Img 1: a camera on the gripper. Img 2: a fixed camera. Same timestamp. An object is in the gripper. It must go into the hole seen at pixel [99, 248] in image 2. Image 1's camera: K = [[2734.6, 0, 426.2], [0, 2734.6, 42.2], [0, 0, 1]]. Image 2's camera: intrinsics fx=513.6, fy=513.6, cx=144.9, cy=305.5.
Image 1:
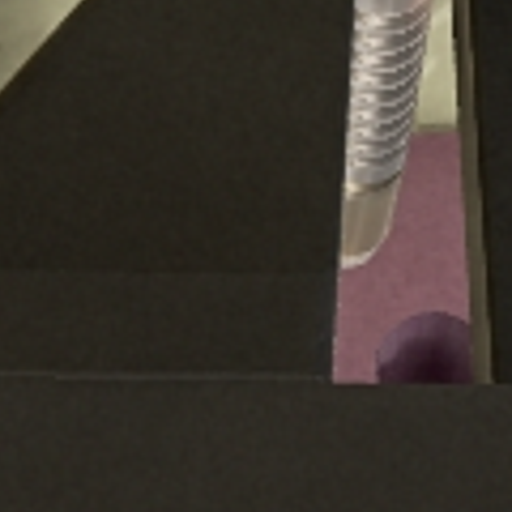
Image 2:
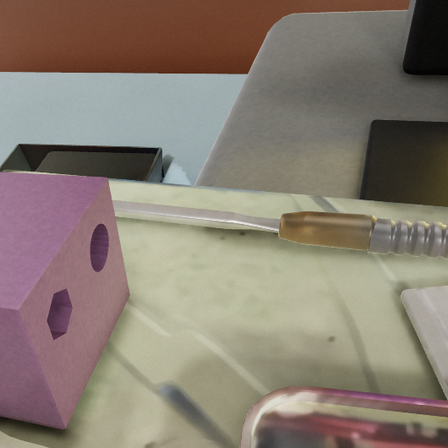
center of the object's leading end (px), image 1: (345, 238)
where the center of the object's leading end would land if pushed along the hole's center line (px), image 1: (327, 393)
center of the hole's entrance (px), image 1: (432, 364)

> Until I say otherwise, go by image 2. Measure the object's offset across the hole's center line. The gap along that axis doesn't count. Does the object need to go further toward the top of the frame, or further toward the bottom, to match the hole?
Further toward the bottom

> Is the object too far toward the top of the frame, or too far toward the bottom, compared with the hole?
Too far toward the top
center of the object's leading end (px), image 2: (279, 225)
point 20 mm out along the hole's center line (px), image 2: (176, 255)
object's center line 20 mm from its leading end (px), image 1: (358, 150)
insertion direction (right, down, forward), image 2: [-0.95, -0.12, 0.30]
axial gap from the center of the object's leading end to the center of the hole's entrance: 42 mm
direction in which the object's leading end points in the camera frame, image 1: [-0.08, 0.44, 0.90]
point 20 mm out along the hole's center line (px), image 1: (446, 295)
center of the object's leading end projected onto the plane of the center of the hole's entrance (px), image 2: (113, 213)
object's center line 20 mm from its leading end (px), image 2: (371, 232)

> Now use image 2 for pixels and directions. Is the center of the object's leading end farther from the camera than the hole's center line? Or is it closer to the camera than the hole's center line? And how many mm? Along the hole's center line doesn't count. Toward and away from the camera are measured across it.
7 mm farther

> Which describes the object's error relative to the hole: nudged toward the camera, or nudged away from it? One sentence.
It's nudged away from the camera.
